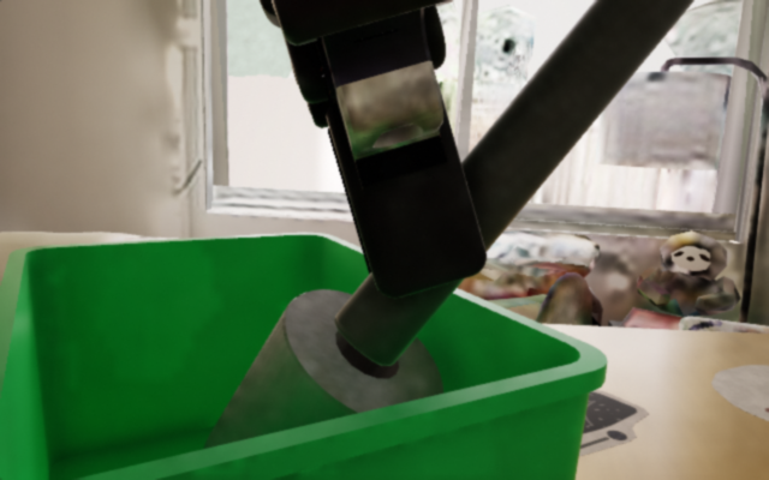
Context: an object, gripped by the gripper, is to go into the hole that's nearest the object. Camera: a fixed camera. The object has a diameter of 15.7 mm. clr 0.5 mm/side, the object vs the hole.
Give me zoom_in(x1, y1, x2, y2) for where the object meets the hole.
zoom_in(240, 70, 650, 480)
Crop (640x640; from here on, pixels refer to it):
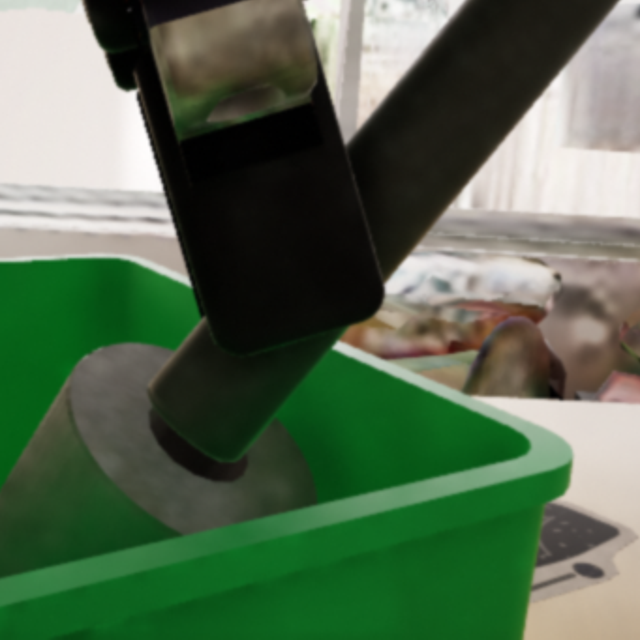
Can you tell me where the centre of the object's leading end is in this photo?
(187, 428)
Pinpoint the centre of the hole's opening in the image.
(199, 438)
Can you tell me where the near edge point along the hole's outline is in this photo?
(180, 466)
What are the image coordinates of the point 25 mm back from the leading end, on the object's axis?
(305, 285)
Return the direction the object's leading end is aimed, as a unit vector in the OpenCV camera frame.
[-0.63, 0.77, 0.02]
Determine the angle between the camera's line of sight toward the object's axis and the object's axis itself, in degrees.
79.1
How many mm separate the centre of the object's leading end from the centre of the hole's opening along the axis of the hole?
6.7 mm
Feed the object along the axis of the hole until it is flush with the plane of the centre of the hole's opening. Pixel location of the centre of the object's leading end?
(163, 462)
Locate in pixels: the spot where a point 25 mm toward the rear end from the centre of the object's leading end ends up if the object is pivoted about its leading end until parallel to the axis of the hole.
(286, 287)
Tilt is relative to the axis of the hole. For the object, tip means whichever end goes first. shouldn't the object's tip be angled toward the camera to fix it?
no
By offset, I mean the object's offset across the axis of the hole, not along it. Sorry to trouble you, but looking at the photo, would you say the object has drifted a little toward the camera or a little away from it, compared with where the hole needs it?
toward
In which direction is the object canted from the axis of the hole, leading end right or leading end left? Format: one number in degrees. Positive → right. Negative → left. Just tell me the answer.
-4.3
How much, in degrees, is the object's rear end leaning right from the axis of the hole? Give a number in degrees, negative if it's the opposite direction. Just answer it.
4.3
